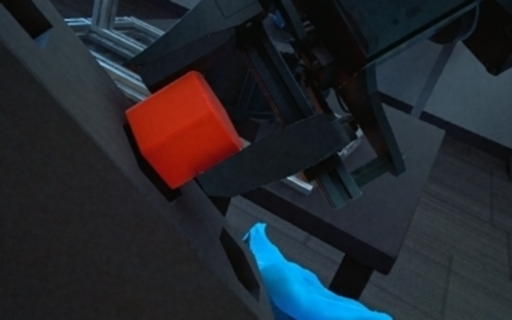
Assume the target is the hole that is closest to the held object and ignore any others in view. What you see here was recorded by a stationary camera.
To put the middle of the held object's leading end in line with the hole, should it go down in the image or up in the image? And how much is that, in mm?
Down, 3.8 mm
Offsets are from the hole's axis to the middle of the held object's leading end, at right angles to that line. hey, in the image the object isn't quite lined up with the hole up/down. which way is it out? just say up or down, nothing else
up
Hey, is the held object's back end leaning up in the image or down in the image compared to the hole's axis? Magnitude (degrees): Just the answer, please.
0 degrees
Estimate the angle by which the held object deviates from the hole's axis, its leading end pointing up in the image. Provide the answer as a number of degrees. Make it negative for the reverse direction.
0
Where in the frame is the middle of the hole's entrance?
x=153, y=161
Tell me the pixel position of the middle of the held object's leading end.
x=154, y=147
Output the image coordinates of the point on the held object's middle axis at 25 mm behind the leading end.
x=215, y=111
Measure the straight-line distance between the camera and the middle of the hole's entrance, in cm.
16.7 cm
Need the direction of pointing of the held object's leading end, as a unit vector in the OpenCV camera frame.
[-0.86, 0.50, 0.10]
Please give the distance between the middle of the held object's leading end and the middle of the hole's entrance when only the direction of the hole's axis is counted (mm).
2.3 mm
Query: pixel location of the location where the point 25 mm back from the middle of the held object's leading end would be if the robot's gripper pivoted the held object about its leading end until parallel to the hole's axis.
x=215, y=111
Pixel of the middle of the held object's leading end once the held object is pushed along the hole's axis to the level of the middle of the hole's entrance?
x=149, y=151
